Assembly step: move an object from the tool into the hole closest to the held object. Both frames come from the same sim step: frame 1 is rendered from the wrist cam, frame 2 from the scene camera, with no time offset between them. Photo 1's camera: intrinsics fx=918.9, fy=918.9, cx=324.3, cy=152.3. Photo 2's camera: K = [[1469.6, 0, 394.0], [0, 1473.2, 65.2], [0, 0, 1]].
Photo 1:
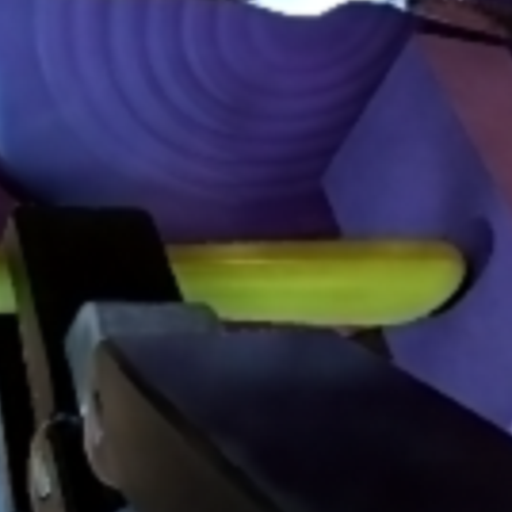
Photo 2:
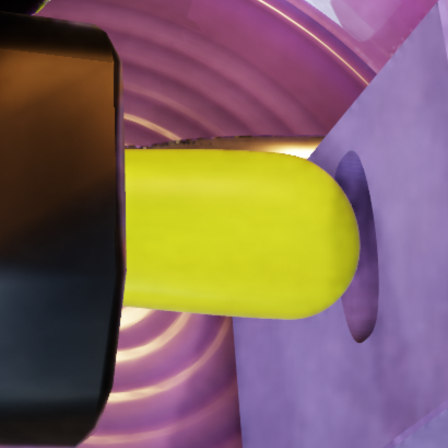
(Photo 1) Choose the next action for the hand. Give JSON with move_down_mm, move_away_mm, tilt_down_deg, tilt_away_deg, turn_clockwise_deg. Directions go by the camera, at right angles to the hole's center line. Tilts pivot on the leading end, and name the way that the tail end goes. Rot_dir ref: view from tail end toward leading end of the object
{"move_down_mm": -3.4, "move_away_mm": 1.6, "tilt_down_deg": 1, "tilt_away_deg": -1, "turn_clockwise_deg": 0}
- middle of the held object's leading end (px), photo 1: (453, 283)
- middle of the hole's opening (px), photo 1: (453, 266)
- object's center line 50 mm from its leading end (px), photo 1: (220, 280)
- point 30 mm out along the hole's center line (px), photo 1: (325, 265)
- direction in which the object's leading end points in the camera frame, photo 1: [0.86, 0.08, 0.50]
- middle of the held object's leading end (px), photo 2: (357, 237)
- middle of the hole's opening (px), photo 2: (354, 244)
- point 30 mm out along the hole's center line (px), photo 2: (143, 230)
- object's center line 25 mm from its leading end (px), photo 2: (178, 227)
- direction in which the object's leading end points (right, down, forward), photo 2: [0.91, 0.10, 0.41]
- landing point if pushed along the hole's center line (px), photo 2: (366, 238)
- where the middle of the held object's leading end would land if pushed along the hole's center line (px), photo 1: (459, 283)
